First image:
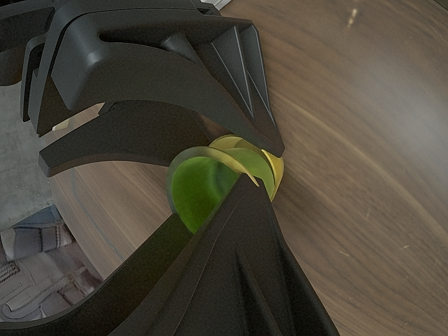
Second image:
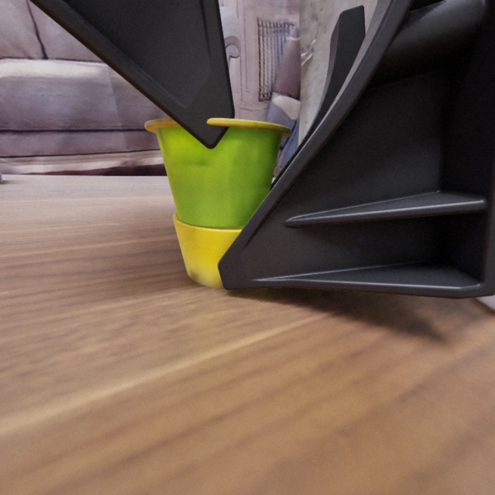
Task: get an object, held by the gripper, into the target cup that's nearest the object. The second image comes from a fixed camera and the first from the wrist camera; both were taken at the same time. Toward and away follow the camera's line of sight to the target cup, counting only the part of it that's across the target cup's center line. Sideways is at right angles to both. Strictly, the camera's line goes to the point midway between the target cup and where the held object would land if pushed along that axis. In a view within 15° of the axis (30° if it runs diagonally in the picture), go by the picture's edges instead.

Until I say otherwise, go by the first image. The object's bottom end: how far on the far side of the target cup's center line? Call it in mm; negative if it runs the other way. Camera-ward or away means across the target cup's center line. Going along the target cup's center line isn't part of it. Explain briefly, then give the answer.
The first image: leading end at (243, 179), target cup at (236, 177)
The second image: leading end at (222, 215), target cup at (229, 215)
Let g be the gap along the axis, d the offset away from the first image's camera, and s the offset downward in the first image
s ≈ 3.7 mm
In the first image it looks -2.6 mm out along the axis: 0.59 g + 0.81 d - 0.02 s = -2.6
In the second image it looks -0.2 mm out along the axis: 0.97 g + 0.23 d - 0.01 s = -0.2
Solving: g = 0.7 mm, d = -3.6 mm
=> -3.6
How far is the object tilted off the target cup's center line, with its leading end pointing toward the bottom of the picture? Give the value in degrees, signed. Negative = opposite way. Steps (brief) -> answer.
Leading end at (243, 179)
30 mm back along its center line: (215, 201)
If it were straight, that would be at (214, 200)
The difference has a component of 1.2 px toward the bottom of the picture
At about 2.07 px/mm, that's 1.2 / 2.07 = 0.6 mm
Its back end leans asin(0.6 / 30) = 1° that way, so its leading end points toward the top of the picture
=> -1
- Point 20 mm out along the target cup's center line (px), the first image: (217, 189)
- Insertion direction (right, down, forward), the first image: [0.53, -0.29, 0.79]
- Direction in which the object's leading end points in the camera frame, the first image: [0.52, -0.31, 0.80]
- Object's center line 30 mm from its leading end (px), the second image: (220, 143)
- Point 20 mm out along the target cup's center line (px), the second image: (230, 171)
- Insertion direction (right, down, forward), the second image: [-0.05, 0.93, 0.36]
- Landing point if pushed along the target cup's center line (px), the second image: (222, 217)
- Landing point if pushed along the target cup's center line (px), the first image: (243, 179)
